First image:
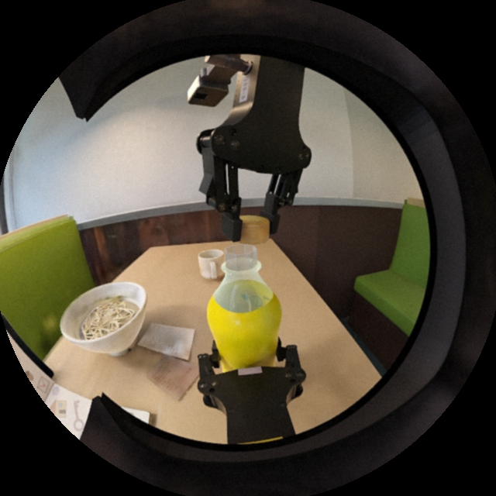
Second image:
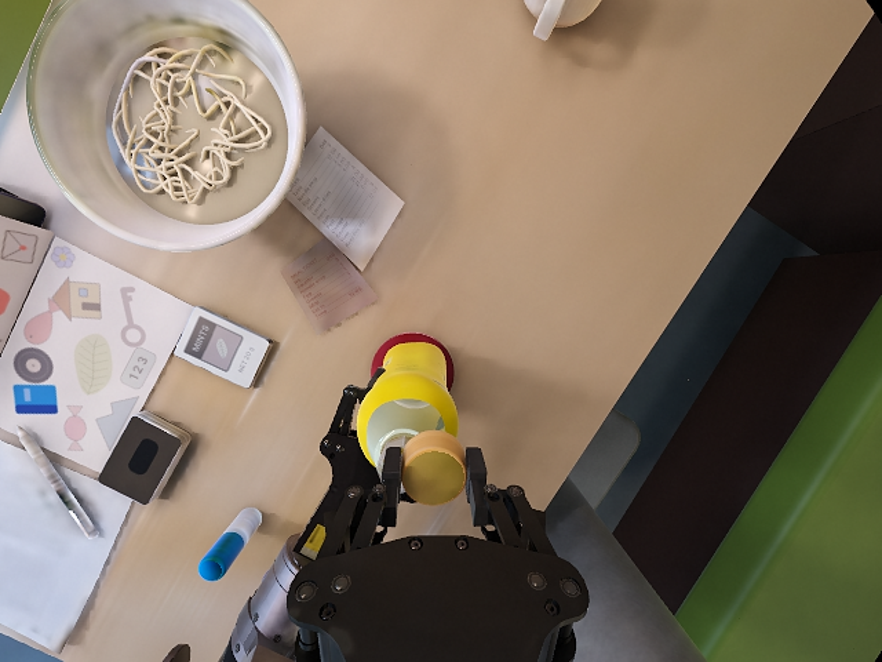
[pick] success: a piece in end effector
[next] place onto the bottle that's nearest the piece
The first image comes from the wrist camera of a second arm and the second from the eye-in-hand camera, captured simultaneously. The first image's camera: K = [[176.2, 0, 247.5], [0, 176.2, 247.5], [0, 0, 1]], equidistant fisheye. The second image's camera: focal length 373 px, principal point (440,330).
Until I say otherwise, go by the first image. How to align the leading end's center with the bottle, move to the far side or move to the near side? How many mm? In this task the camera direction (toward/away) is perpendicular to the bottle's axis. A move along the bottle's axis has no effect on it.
Near side, 15.7 mm

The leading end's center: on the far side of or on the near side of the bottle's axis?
Far side

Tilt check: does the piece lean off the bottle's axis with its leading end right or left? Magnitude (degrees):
Left, 4 degrees

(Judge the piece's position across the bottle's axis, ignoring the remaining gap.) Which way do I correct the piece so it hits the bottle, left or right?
left

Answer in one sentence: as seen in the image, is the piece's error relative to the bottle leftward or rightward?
Its error is rightward.

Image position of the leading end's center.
(250,237)

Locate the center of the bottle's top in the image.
(240,249)

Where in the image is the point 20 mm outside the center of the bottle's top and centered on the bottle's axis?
(239,223)

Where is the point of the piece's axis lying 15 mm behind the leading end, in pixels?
(251,220)

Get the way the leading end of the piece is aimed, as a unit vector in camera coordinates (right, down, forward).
[-0.04, 0.92, 0.40]

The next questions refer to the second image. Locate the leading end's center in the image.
(433,458)

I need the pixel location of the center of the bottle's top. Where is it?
(402,469)

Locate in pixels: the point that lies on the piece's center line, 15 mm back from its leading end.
(434,476)

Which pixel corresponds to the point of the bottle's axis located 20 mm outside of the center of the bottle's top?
(399,491)

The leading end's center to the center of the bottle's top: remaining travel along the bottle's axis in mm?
4.3 mm

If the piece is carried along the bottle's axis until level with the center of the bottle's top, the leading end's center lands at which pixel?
(433,454)

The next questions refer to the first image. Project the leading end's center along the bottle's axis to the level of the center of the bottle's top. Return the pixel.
(250,242)
